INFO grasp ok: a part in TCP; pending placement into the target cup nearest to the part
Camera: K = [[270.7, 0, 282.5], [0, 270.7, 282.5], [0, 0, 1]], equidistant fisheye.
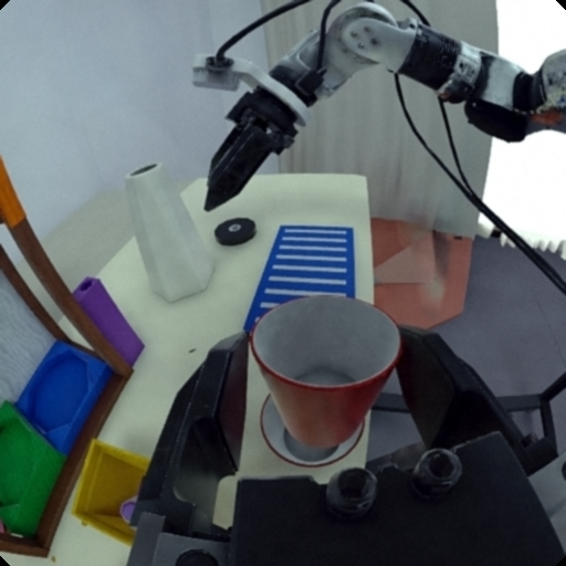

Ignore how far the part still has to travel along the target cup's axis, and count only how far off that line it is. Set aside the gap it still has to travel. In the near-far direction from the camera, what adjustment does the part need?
Move it farther from the camera.

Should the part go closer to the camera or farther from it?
Farther

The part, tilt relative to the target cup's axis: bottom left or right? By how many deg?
0 deg

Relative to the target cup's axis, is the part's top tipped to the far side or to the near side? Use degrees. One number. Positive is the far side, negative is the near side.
16

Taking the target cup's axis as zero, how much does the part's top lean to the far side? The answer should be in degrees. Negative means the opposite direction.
16
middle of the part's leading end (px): [322, 416]
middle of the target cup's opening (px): [312, 416]
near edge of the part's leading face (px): [321, 448]
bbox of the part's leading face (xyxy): [284, 388, 360, 448]
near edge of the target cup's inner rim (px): [309, 464]
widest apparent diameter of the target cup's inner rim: 98 px
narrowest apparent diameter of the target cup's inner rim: 89 px
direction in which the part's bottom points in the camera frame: [0.06, 0.90, 0.44]
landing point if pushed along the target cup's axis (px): [321, 423]
